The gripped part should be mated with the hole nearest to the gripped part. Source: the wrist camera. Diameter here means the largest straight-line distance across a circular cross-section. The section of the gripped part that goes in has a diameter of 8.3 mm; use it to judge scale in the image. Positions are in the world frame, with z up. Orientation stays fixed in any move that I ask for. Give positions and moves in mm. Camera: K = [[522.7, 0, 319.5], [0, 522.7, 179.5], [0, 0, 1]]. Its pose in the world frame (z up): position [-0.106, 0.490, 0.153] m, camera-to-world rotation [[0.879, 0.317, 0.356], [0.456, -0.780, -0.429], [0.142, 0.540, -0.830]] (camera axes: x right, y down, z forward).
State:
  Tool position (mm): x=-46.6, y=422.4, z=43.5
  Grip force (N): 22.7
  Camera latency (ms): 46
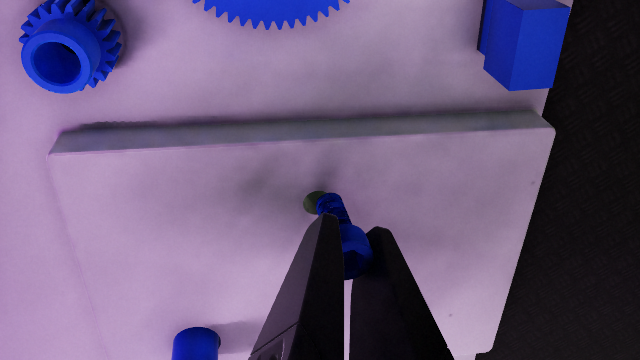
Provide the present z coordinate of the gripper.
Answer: 43.5 mm

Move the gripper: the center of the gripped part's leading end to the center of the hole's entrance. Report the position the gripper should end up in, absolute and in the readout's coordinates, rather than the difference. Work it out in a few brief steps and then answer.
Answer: Now at x=-46.6, y=422.4, z=43.5
Move by x=-0.9, y=-4.2, z=-5.1
x: -46.6 - 0.9 = -47.5
y: 422.4 - 4.2 = 418.2
z: 43.5 - 5.1 = 38.4
=> x=-47.5, y=418.2, z=38.4

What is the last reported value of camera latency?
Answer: 46 ms
